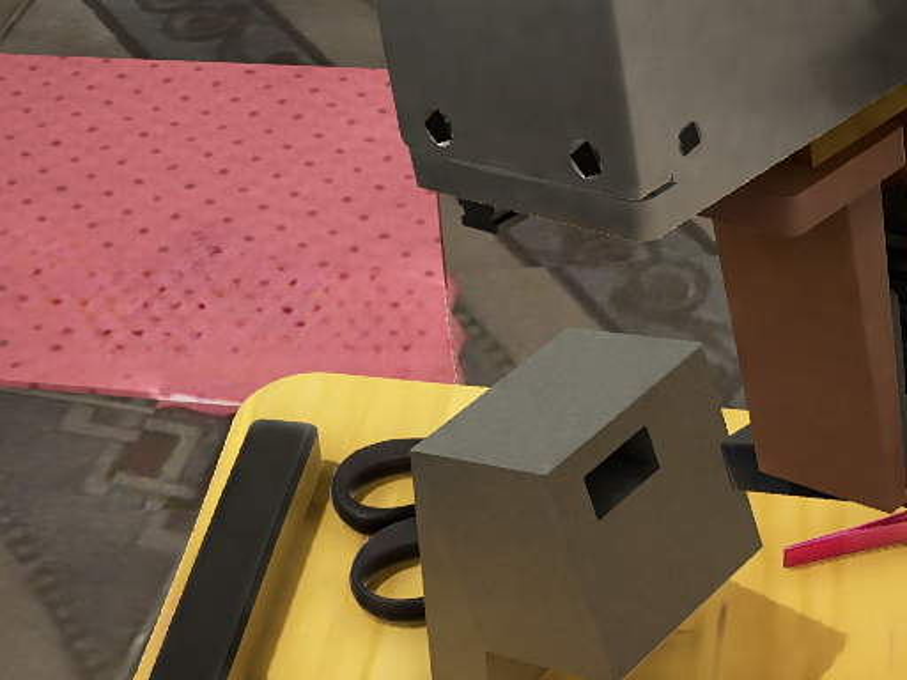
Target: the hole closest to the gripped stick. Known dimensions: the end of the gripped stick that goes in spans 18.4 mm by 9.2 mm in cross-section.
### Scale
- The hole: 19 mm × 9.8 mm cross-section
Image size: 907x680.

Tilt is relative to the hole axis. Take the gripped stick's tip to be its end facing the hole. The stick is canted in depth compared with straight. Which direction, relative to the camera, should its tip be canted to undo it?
Toward the camera
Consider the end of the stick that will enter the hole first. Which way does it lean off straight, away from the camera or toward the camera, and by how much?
Away from the camera, 4°
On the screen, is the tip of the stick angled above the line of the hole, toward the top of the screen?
No
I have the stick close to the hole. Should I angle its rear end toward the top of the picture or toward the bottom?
Bottom
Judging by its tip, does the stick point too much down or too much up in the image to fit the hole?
down
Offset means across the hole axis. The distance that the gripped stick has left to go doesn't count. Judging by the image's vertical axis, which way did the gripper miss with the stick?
Up
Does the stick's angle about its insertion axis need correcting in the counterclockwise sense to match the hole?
Yes.
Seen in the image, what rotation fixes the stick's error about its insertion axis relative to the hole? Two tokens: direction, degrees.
anticlockwise 7
